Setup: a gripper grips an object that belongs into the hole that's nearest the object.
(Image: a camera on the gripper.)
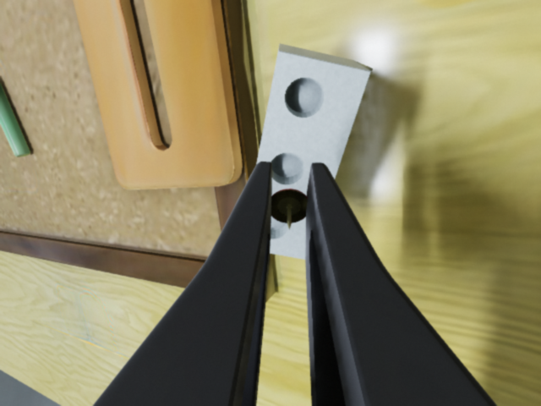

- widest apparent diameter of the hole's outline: 35 px
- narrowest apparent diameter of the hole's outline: 32 px
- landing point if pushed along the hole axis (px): (287, 154)
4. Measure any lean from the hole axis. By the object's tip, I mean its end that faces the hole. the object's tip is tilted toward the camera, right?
yes
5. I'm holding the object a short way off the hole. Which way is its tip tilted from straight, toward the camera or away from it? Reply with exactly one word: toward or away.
toward
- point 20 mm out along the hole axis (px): (287, 195)
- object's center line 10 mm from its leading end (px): (289, 226)
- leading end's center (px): (288, 201)
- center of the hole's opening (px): (286, 169)
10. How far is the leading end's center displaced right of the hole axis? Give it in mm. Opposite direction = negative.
0
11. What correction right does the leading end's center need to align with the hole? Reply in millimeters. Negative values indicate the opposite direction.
0
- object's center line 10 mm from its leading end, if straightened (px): (289, 222)
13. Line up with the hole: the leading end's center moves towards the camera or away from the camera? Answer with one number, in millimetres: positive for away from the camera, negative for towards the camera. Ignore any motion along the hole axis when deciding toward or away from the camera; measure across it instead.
6
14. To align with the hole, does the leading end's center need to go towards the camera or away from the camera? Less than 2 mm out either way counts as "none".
away
